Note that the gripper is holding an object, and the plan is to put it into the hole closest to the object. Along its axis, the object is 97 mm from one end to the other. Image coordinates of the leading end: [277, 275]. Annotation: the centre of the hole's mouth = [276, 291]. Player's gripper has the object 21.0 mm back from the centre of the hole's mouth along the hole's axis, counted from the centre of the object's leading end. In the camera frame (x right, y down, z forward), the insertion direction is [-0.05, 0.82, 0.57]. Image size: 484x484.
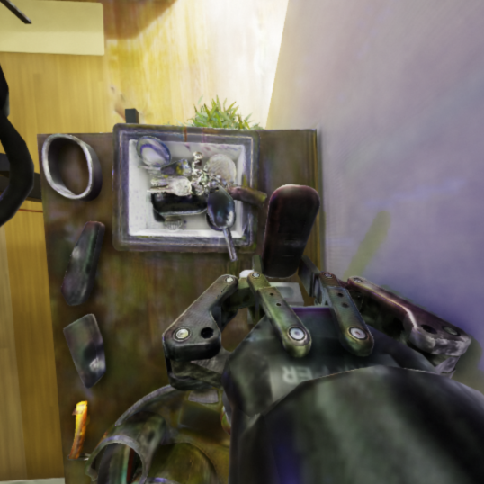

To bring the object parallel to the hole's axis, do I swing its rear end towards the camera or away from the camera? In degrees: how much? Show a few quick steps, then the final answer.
If it were straight, the object would be seen about 46° from end-on
It's seen about 38° from end-on
Its rear end leans 46 - 38 = 8° towards the camera, so its leading end points away from the camera
Final answer: 8 degrees away
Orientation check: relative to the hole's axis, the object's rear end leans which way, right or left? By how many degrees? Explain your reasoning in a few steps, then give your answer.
Leading end at [277, 275]
50 mm back along its center line: [285, 239]
If it were straight, that would be at [284, 234]
The difference has a component of 2.4 px right
At about 1.18 px/mm, that's 2.4 / 1.18 = 2.0 mm
Its rear end leans asin(2.0 / 50) = 2° that way, so its leading end points left
Final answer: 2 degrees right
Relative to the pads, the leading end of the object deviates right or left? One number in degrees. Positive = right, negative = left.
-1
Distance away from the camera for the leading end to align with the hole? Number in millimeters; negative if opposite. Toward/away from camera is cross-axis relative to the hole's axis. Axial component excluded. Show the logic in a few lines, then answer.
Leading end at [277, 275], hole at [276, 291]
Gap along the axis ≈ 21.0 mm
Pushed straight in, it lands at [274, 288]
Its miss has a component of 2.3 px away from the camera
Scale that way ≈ 0.71 px/mm
Offset = 2.3 / 0.71 = 3.2 mm
Final answer: -3.2
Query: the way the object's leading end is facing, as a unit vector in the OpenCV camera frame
[-0.06, 0.73, 0.68]
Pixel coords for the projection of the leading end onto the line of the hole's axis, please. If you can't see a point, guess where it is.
[279, 277]
